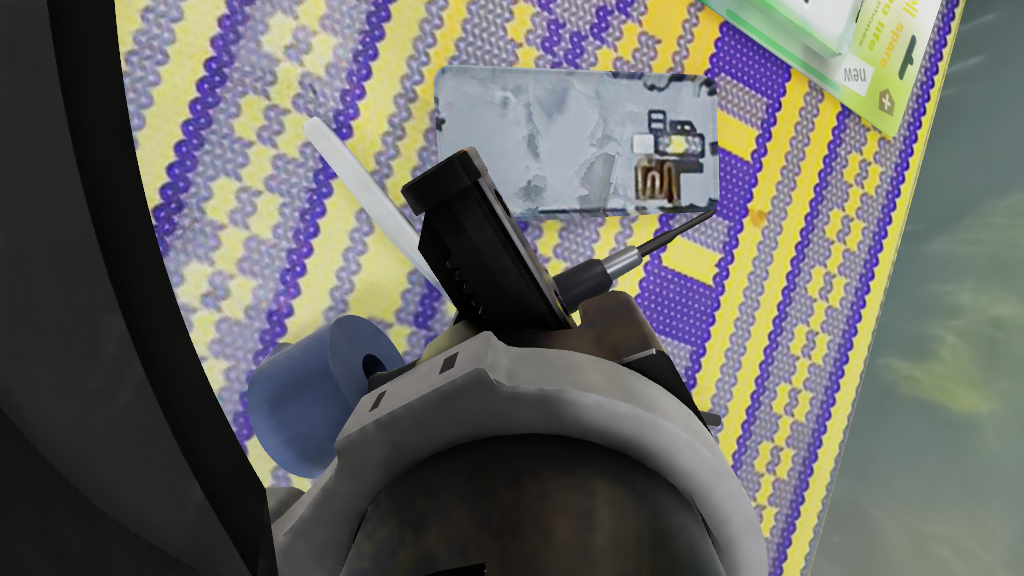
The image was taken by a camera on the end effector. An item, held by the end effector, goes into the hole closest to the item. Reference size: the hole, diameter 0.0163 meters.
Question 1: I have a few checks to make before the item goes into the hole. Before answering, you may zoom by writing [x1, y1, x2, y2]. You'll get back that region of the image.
[290, 320, 440, 470]
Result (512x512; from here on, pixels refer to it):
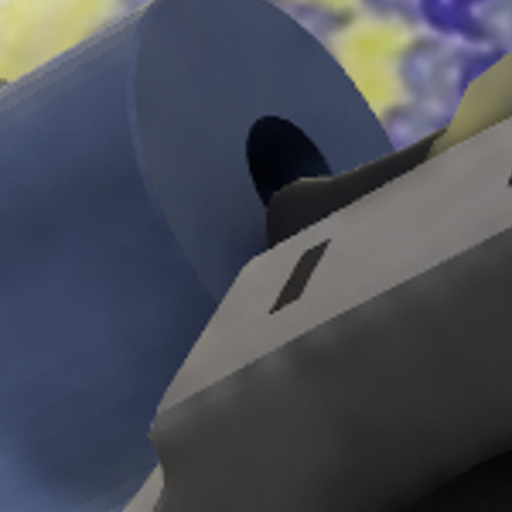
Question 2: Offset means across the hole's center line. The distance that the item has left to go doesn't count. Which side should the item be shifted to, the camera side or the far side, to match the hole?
The far side, 10.2 mm.
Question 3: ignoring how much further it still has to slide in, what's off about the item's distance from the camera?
it's too close
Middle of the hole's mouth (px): [296, 182]
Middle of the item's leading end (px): [309, 258]
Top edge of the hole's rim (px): [262, 116]
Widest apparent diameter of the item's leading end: 148 px
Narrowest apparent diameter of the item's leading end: 73 px
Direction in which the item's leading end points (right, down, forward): [-0.86, 0.49, 0.17]
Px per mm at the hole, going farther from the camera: 4.6
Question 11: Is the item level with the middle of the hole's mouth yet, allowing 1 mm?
No
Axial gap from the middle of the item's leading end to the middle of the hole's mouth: 3.0 mm
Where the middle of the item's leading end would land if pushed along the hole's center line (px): [286, 270]
